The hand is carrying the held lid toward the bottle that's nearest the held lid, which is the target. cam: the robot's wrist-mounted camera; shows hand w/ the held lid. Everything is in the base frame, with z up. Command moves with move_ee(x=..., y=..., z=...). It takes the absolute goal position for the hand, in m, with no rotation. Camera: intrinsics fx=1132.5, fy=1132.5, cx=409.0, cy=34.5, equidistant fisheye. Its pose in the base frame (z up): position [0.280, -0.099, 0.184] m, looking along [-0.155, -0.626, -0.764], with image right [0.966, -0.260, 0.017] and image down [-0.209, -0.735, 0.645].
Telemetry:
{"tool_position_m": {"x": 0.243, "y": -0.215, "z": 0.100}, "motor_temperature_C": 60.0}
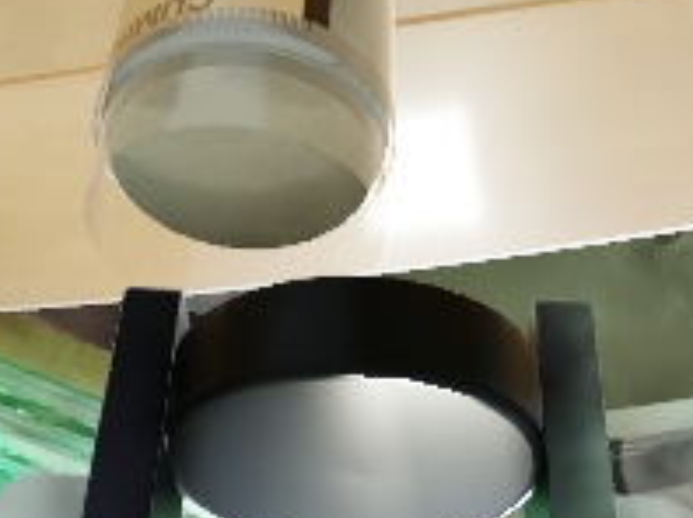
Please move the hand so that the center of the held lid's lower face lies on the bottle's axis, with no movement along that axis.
move_ee(x=0.229, y=-0.205, z=0.100)
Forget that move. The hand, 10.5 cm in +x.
move_ee(x=0.348, y=-0.215, z=0.100)
